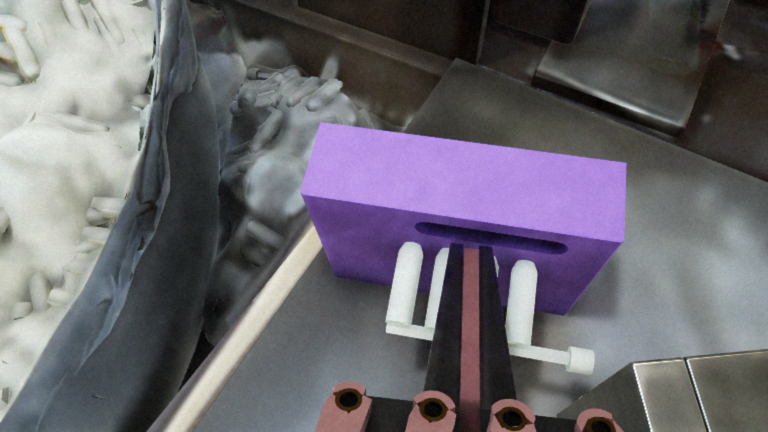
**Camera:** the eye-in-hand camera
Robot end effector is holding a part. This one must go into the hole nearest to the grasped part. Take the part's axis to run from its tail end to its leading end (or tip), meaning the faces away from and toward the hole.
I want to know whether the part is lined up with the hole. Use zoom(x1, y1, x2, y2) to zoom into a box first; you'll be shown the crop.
zoom(360, 92, 700, 432)
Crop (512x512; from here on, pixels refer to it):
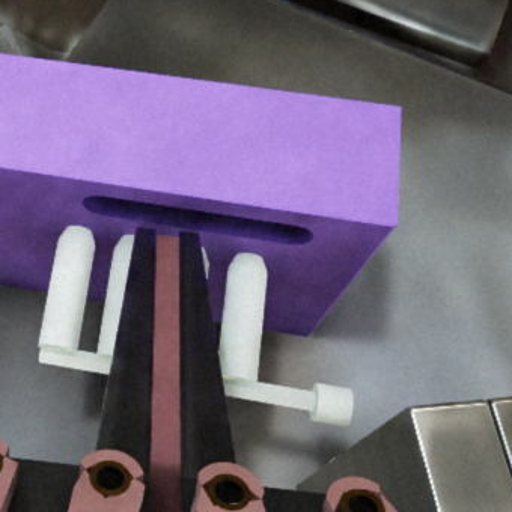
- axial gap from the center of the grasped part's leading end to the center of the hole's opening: 1 mm
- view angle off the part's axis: 71 degrees
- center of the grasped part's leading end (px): (163, 243)

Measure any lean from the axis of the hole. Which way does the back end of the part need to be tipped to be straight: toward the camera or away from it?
The back end needs to be tipped toward the camera.

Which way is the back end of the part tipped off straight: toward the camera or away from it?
The back end is tipped away from the camera.
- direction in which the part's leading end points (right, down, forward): [0.19, -0.91, 0.36]
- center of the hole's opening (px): (195, 220)

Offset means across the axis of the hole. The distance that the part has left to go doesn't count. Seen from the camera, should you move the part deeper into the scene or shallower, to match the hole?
Shallower

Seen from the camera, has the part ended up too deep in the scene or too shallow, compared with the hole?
Too deep
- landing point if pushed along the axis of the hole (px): (163, 241)
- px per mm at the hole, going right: 4.8

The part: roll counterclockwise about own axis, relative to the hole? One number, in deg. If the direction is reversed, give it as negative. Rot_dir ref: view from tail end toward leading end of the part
-1
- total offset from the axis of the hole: 16 mm
